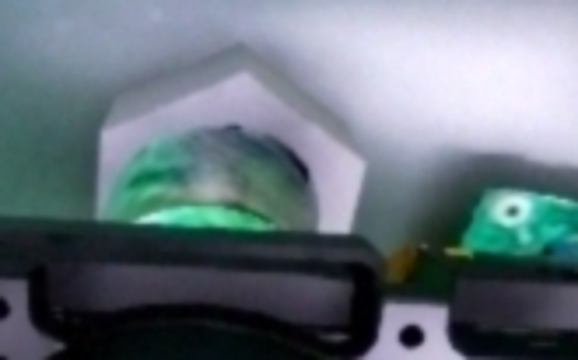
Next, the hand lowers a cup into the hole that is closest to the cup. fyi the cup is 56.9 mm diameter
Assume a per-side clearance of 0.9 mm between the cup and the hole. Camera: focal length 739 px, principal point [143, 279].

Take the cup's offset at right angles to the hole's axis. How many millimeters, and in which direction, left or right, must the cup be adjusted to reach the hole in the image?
3.9 mm, right
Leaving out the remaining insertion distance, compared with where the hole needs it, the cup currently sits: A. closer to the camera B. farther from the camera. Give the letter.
A
